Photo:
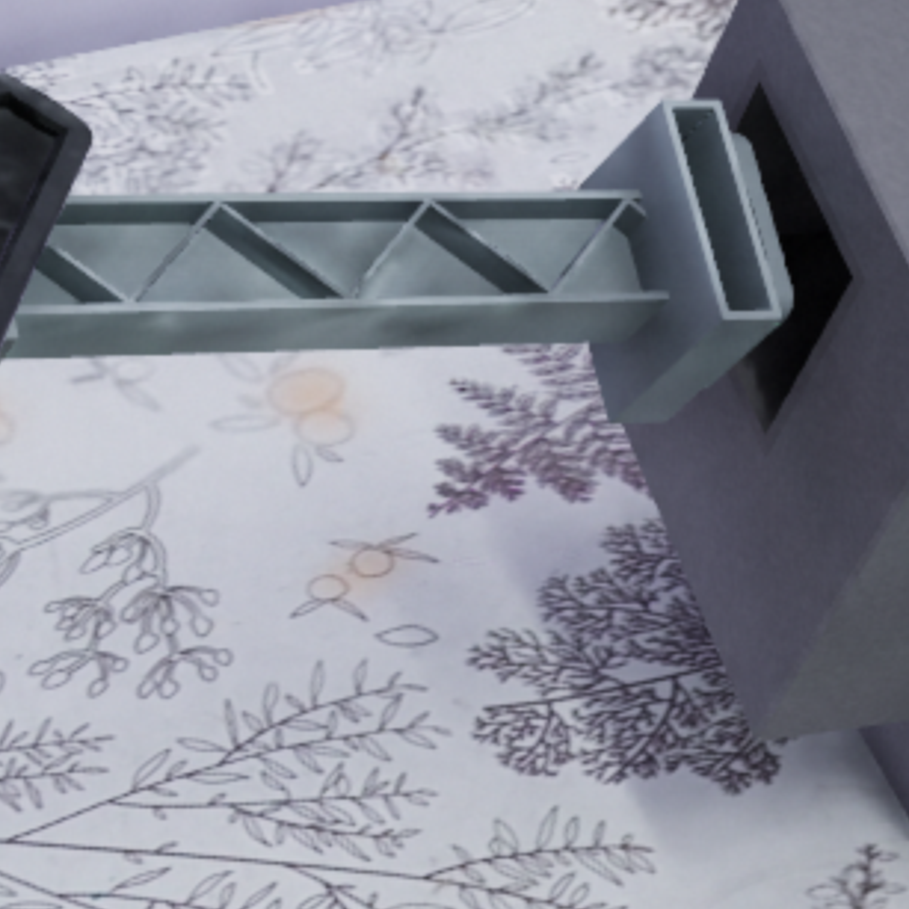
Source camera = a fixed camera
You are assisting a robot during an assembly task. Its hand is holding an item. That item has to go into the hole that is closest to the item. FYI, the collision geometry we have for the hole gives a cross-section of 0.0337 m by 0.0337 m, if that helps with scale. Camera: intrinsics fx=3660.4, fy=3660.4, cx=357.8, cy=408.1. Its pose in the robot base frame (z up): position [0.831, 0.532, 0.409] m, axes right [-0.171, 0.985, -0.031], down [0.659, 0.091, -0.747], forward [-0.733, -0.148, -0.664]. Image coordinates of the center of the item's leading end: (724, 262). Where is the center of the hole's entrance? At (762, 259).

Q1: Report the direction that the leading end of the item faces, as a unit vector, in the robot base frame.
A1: [-0.51, 0.81, -0.30]
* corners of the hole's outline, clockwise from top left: (759, 81), (853, 277), (765, 435), (679, 243)
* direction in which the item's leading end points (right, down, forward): [0.89, -0.03, 0.45]
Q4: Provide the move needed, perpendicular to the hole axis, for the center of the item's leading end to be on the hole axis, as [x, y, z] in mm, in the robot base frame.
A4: [0.0, 0.0, -0.1]
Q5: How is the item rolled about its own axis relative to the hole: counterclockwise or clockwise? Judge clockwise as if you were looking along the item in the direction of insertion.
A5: clockwise
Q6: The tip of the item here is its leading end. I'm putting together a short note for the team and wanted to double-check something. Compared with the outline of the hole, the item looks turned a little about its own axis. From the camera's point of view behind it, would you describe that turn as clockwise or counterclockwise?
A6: Clockwise
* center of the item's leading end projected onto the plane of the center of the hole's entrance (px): (762, 258)
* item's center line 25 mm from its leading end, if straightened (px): (554, 277)
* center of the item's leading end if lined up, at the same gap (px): (724, 263)
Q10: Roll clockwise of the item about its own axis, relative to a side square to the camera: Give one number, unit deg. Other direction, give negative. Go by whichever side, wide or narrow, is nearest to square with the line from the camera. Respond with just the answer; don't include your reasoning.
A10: -26
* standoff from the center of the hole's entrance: 6 mm
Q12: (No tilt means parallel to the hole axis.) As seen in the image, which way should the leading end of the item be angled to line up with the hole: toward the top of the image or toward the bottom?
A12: top
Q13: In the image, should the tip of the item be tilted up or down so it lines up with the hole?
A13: up
